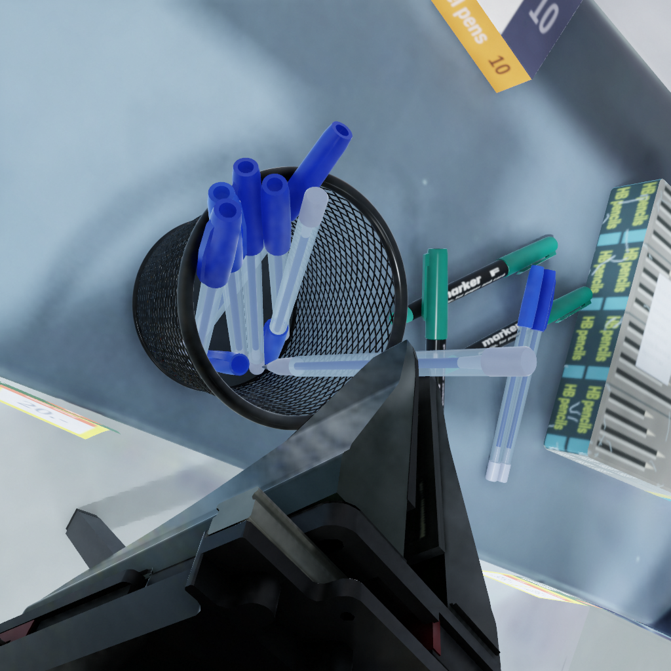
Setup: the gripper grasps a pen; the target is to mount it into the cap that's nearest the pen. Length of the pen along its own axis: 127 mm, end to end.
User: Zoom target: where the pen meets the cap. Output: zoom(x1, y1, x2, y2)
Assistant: zoom(220, 320, 320, 420)
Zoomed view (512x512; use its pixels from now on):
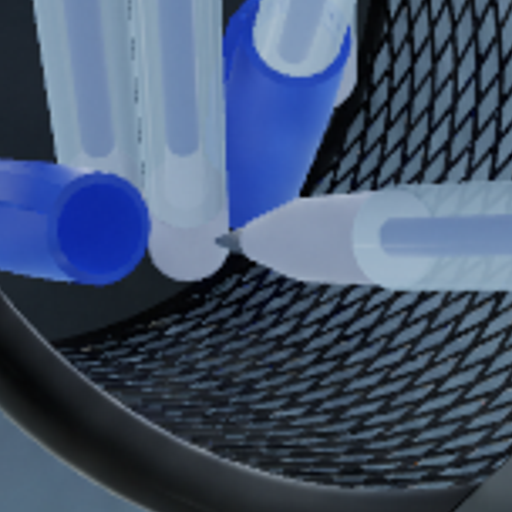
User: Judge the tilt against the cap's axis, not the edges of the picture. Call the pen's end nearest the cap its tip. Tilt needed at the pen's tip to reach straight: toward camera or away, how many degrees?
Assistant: Away, 3°
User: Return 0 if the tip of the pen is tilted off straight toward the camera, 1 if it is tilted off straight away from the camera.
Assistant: 0
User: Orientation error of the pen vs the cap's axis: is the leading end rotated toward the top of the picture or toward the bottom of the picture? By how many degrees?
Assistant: Down, 5°
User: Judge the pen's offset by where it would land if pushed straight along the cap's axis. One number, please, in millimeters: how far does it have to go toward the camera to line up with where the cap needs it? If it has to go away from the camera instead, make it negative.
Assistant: +3.2 mm
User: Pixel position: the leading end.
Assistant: (217, 241)
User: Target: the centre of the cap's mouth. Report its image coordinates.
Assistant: (99, 228)
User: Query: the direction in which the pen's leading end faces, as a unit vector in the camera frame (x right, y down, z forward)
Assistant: [-0.61, 0.05, 0.79]
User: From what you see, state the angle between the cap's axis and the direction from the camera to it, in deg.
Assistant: 25°
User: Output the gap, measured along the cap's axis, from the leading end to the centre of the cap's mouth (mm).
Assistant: 15.0 mm
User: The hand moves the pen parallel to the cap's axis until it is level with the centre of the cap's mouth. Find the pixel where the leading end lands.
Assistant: (135, 228)
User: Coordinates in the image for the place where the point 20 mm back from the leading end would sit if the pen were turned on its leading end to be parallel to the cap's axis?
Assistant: (341, 260)
